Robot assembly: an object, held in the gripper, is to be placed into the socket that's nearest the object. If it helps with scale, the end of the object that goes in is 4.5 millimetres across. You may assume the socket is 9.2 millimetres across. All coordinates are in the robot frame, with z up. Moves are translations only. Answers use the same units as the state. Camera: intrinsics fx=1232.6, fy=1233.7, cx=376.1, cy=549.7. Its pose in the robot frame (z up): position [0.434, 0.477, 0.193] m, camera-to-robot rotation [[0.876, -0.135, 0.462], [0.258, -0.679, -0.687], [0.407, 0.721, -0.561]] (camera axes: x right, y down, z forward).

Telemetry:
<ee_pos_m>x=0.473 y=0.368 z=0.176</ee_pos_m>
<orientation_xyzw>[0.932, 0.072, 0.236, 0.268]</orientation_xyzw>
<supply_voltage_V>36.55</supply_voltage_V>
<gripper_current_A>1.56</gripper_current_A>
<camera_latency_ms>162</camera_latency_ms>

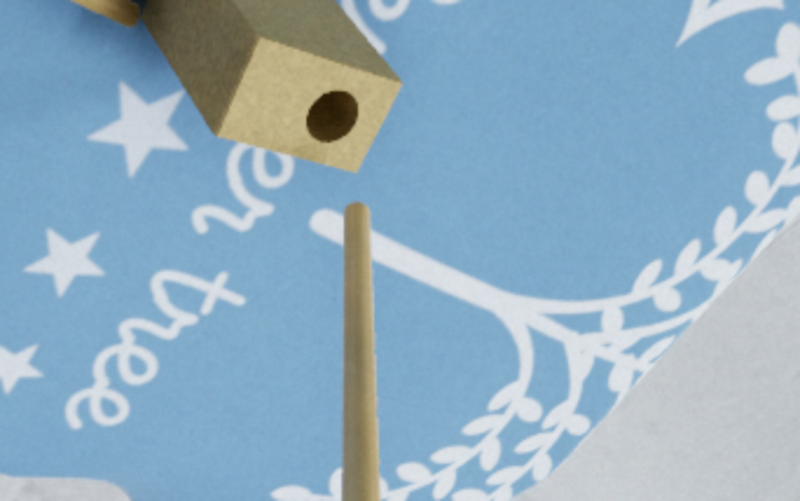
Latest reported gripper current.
1.56 A

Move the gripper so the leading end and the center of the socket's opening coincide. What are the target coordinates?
x=0.473 y=0.376 z=0.162
